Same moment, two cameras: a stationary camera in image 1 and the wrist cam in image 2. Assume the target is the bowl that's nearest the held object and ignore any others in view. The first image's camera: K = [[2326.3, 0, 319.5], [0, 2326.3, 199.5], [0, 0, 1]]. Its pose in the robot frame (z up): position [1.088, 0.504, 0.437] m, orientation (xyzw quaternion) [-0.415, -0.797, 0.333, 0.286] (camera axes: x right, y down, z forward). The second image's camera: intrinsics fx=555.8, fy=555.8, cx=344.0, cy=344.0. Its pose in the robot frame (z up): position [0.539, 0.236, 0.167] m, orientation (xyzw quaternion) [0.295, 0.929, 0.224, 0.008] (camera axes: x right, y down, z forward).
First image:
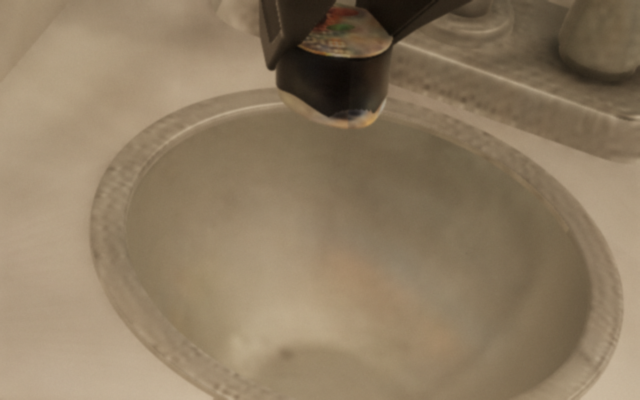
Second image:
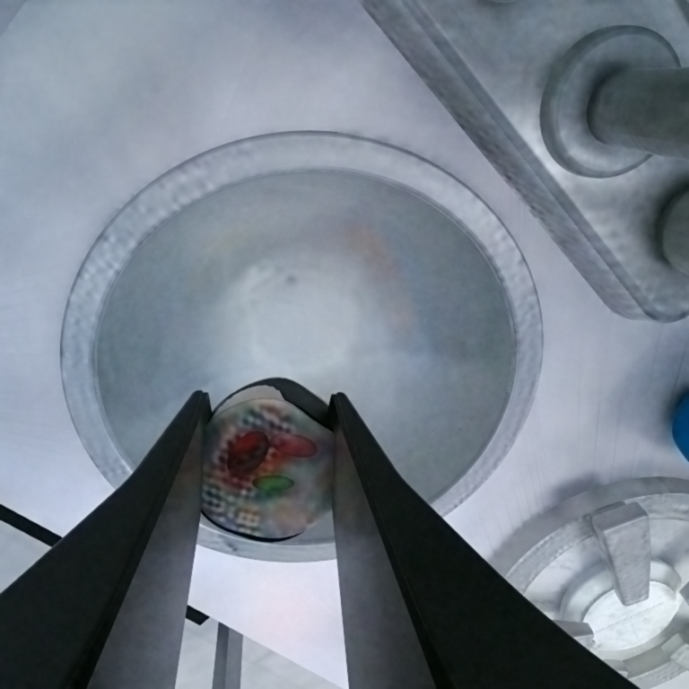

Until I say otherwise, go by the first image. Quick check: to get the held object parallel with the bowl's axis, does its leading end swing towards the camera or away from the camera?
Away
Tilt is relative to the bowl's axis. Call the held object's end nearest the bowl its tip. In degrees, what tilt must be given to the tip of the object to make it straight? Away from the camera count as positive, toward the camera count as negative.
+5.8°
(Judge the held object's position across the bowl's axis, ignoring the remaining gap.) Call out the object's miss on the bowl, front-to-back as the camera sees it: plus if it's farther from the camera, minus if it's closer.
+3.5 mm
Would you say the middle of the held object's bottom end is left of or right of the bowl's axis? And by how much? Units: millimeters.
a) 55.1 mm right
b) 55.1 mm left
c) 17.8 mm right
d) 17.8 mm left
d
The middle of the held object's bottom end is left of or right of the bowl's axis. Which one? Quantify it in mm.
Left, 17.8 mm
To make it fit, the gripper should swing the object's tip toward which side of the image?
Left
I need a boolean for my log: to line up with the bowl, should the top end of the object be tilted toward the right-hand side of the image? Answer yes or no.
yes
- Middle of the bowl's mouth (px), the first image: [360, 247]
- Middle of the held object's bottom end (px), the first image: [333, 101]
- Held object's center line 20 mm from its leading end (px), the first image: [343, 40]
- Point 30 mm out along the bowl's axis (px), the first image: [380, 169]
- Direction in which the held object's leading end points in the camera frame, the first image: [-0.14, 0.84, 0.53]
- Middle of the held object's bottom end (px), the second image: [275, 436]
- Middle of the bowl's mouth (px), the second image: [314, 387]
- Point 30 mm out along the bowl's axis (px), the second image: [321, 438]
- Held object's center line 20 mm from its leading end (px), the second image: [276, 480]
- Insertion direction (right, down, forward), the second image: [-0.12, -0.42, 0.90]
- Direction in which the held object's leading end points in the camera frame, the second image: [-0.13, -0.31, 0.94]
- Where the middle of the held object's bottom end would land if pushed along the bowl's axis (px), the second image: [274, 354]
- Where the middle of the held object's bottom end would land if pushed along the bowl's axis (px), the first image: [304, 226]
